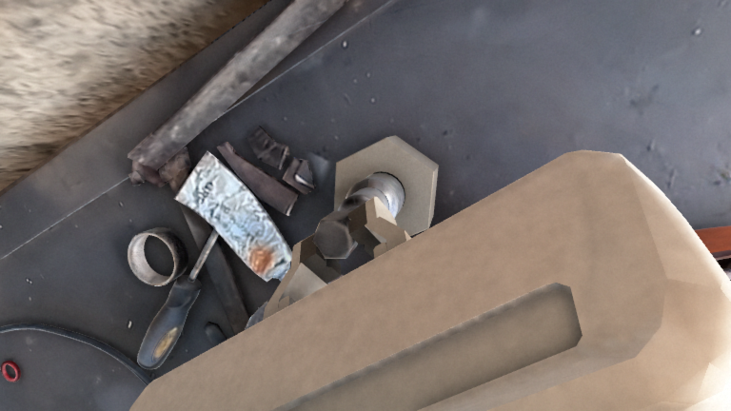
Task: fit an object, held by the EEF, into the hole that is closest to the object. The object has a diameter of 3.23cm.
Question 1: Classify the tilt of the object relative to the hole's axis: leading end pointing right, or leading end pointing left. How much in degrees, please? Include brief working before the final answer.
Leading end at [381, 196]
50 mm back along its center line: [364, 211]
If it were straight, that would be at [363, 211]
The difference has a component of 1.2 px right
At about 1.7 px/mm, that's 1.2 / 1.7 = 0.7 mm
Its back end leans asin(0.7 / 50) = 1° that way, so its leading end points left
Final answer: 1° left
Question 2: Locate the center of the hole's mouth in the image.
[381, 195]
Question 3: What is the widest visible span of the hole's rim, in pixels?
48
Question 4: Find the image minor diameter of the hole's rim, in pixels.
46
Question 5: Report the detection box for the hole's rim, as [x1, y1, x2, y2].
[358, 171, 405, 218]
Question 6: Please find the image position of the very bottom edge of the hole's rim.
[381, 218]
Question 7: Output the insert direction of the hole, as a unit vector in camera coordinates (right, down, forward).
[0.24, -0.20, 0.95]
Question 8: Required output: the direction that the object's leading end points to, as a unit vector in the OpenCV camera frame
[0.22, -0.19, 0.96]
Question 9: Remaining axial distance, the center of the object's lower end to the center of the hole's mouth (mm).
Hard to tell at this size: about 0 to 10 mm. A closer look would help.
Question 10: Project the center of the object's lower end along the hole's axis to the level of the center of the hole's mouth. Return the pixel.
[382, 195]
